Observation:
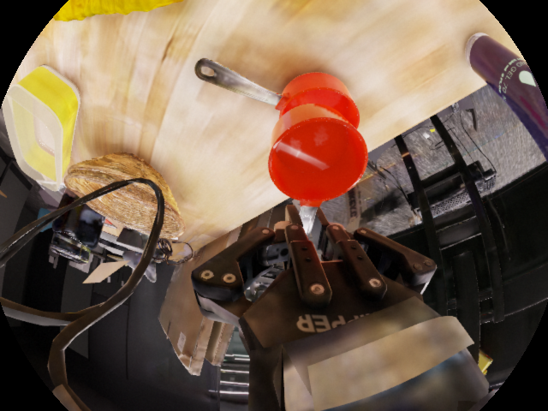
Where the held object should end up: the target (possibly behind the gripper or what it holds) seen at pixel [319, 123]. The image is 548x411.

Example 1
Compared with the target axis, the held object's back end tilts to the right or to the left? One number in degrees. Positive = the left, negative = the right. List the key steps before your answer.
Leading end at (311, 141)
30 mm back along its center line: (319, 163)
If it were straight, that would be at (314, 173)
The difference has a component of 6.1 px to the right
At about 1.59 px/mm, that's 6.1 / 1.59 = 3.8 mm
Its back end leans asin(3.8 / 30) = 7° that way, so its leading end points to the left
Answer: -7
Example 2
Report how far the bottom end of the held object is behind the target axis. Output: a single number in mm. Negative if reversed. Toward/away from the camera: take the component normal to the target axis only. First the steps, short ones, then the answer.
Leading end at (311, 141), target at (319, 123)
Gap along the axis ≈ 34.6 mm
Pushed straight in, it lands at (308, 114)
Its miss has a component of 10.4 px toward the viewer
Scale that way ≈ 0.9 px/mm
Offset = 10.4 / 0.9 = 11.6 mm
Answer: -11.6
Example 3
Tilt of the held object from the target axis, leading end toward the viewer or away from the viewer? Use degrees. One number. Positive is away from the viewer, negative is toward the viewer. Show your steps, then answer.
If it were straight, the held object would be seen about 44° from end-on
It's seen about 29° from end-on
Its back end leans 44 - 29 = 15° toward the viewer, so its leading end points away from the viewer
Answer: 15
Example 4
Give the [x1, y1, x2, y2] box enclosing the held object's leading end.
[270, 103, 350, 173]
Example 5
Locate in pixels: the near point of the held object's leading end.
(303, 103)
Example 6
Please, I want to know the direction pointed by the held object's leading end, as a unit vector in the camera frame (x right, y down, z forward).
[-0.02, -0.71, 0.70]
